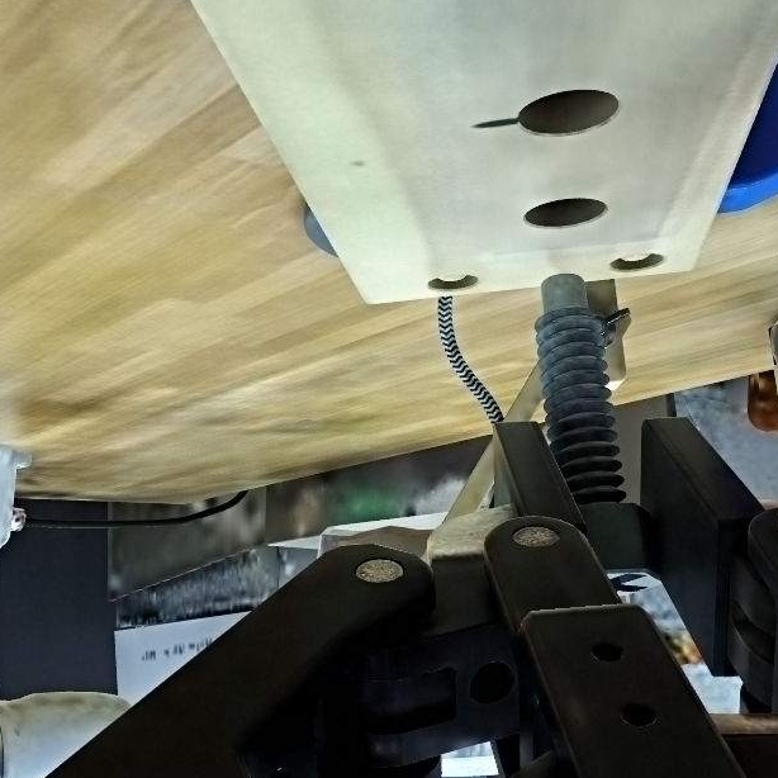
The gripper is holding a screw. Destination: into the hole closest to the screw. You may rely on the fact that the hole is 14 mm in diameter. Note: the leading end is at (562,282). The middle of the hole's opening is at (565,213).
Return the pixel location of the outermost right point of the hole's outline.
(606,208)
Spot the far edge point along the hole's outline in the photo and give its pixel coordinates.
(566,227)
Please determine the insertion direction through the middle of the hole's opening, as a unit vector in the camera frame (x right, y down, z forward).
[-0.06, -0.96, 0.28]
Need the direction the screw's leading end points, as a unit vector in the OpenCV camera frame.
[-0.03, -0.90, 0.43]
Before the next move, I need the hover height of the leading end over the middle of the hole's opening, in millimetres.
13.4 mm
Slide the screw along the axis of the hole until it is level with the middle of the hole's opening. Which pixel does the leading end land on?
(553,208)
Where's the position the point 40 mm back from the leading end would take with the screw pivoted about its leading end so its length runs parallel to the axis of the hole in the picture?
(589,518)
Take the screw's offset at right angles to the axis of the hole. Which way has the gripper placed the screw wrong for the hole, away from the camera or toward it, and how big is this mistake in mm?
Toward the camera, 3.3 mm.
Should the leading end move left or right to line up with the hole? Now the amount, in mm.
right, 1.9 mm
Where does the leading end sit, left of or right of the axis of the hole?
left
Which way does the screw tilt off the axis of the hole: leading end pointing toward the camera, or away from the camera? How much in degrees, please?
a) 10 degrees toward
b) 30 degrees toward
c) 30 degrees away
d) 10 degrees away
d
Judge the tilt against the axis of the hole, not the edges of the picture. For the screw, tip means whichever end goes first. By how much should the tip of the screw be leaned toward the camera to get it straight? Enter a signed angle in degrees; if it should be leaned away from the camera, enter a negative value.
10°
